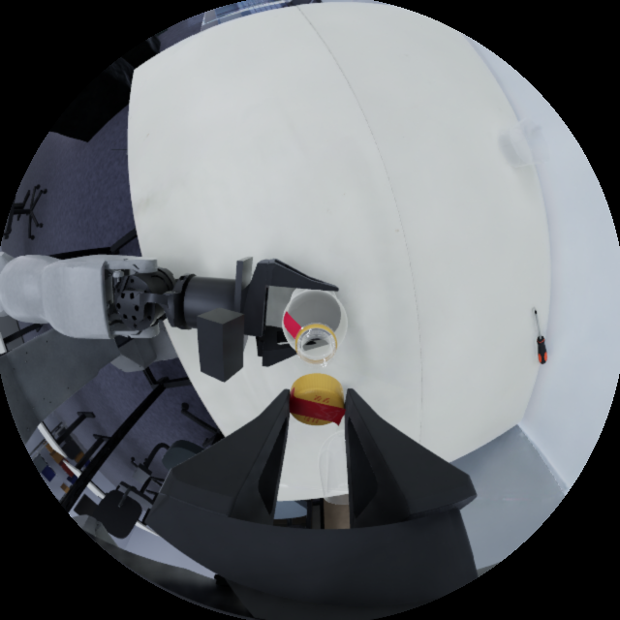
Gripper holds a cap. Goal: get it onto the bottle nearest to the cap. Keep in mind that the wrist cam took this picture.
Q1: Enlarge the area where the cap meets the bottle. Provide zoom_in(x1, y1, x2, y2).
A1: zoom_in(260, 310, 380, 430)
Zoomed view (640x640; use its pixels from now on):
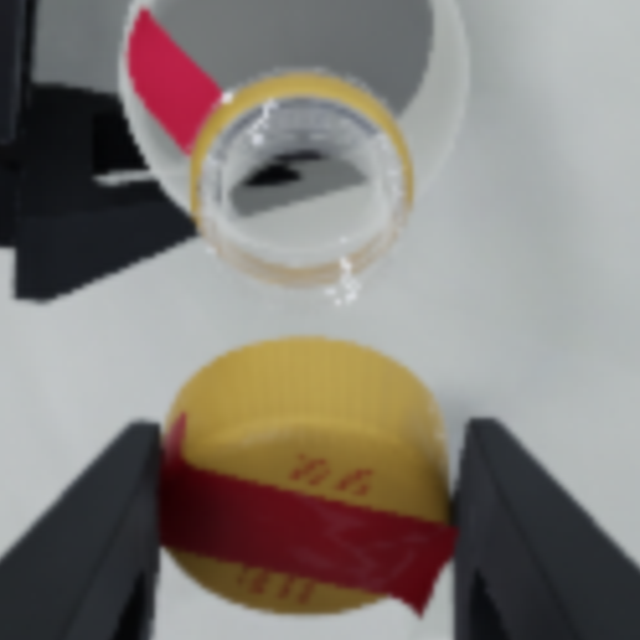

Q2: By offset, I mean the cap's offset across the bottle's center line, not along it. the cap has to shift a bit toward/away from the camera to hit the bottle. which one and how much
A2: toward, 8.4 mm

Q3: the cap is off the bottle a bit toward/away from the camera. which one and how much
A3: away, 8.4 mm

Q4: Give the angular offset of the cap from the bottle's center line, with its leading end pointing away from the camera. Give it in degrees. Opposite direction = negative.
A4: -5

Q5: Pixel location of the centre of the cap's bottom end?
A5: (304, 444)

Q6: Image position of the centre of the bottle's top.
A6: (304, 230)

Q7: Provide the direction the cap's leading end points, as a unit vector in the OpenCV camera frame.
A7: [0.04, -0.37, 0.93]

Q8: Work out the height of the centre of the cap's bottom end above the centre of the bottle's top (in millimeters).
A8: 33.3

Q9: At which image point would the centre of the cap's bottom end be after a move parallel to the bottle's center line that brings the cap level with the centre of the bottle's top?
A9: (300, 287)
